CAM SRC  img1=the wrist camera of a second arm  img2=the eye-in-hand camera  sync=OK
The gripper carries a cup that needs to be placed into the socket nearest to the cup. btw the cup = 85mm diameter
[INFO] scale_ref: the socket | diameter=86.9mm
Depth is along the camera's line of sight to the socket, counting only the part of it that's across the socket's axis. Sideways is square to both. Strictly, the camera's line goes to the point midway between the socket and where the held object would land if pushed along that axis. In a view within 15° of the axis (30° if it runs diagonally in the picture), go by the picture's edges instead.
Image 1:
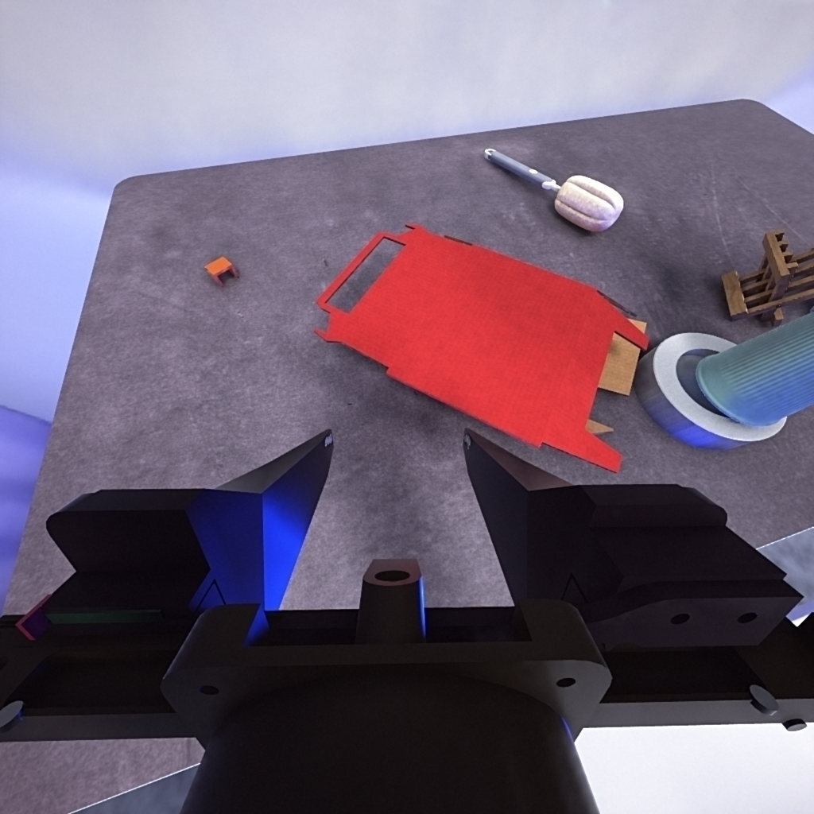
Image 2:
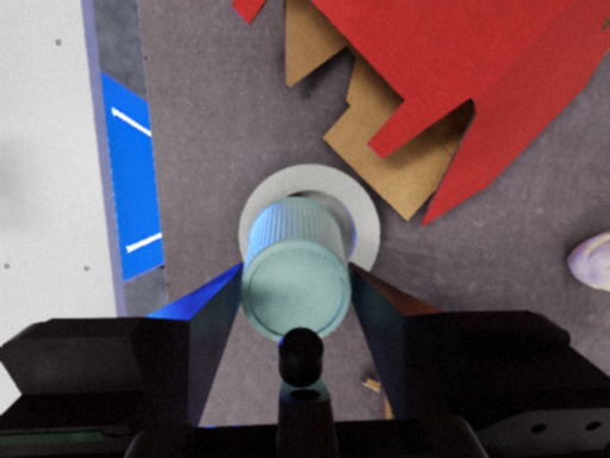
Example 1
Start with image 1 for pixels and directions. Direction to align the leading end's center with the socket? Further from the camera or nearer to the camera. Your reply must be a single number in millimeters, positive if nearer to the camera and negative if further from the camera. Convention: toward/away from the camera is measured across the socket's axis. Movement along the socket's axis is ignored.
+3.1
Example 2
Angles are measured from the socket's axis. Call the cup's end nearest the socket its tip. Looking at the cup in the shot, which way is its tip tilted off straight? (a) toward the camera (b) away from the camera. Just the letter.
a
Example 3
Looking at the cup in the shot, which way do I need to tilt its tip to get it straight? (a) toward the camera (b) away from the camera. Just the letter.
b
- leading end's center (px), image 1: [737, 389]
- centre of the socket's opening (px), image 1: [718, 381]
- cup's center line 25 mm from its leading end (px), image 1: [765, 376]
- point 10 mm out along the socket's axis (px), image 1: [728, 376]
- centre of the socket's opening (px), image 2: [310, 236]
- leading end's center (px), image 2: [295, 243]
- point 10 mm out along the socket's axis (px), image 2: [310, 238]
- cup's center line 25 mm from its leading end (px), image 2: [295, 250]
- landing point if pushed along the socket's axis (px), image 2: [295, 242]
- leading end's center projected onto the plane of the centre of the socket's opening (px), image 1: [731, 391]
